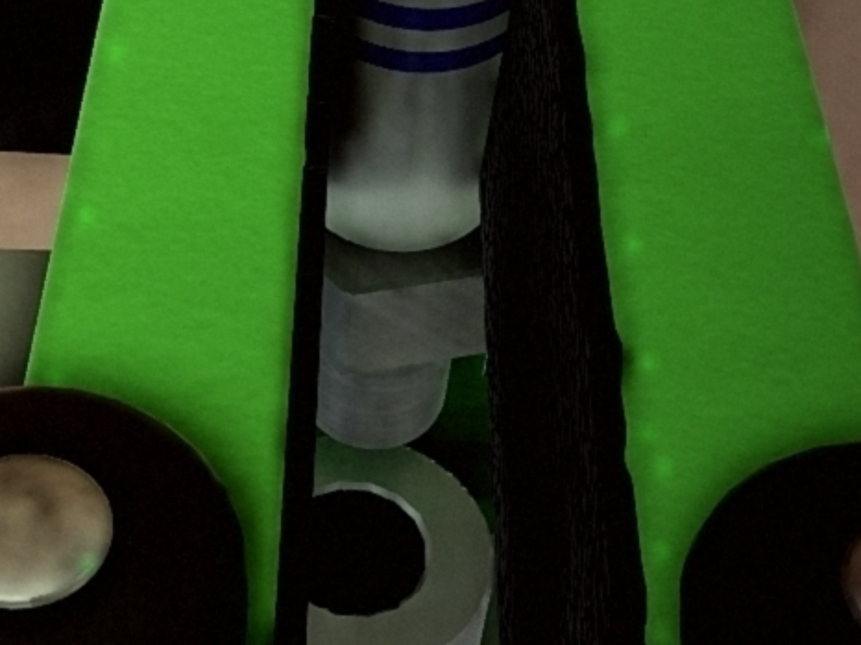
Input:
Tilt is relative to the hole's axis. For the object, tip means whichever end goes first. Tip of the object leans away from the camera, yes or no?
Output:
Yes
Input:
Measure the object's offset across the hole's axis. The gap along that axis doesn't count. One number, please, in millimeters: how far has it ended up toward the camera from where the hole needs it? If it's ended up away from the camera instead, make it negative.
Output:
-4.7 mm
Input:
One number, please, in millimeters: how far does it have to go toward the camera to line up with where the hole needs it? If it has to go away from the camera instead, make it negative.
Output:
+4.7 mm
